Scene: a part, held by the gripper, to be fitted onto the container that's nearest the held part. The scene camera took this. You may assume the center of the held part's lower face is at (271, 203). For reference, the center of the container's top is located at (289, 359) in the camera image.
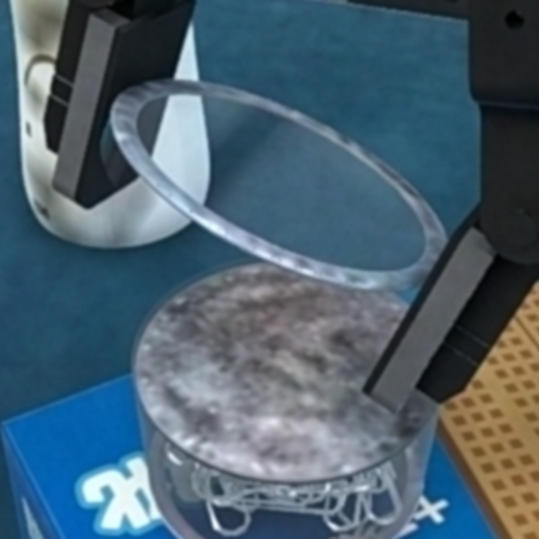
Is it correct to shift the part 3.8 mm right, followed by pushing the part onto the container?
No. Tilt the part's tail end 23° left and 10° closer to the camera, pivoting on its lower end. Then make that move, and slide it straight on.
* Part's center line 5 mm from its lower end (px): (283, 178)
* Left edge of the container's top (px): (131, 355)
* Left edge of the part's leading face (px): (103, 134)
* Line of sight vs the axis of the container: 45°
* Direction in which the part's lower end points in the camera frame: [-0.41, 0.82, 0.40]
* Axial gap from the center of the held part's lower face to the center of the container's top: 35.5 mm
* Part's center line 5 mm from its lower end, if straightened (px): (271, 178)
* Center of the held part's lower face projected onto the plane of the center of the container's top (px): (268, 355)
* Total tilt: 25°
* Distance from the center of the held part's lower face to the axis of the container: 3.9 mm
